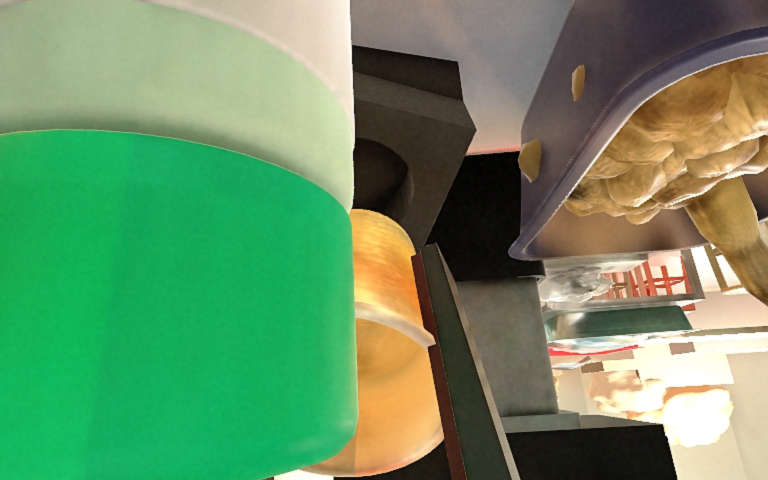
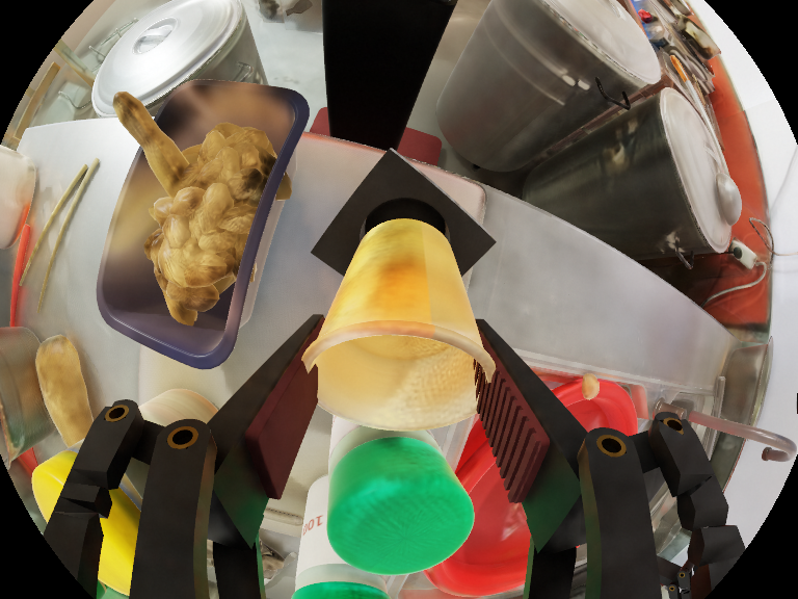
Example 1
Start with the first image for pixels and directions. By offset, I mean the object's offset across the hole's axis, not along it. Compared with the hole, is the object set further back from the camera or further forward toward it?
Further back

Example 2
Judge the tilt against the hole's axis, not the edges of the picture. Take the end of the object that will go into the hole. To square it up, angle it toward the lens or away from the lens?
Toward the lens

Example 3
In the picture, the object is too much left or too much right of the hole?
Too much right

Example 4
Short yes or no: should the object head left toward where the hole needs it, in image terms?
Yes

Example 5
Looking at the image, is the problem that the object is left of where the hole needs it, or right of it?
It's right of it.

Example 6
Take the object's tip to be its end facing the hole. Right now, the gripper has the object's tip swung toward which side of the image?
Right

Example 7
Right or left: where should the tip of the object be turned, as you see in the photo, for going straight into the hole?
left
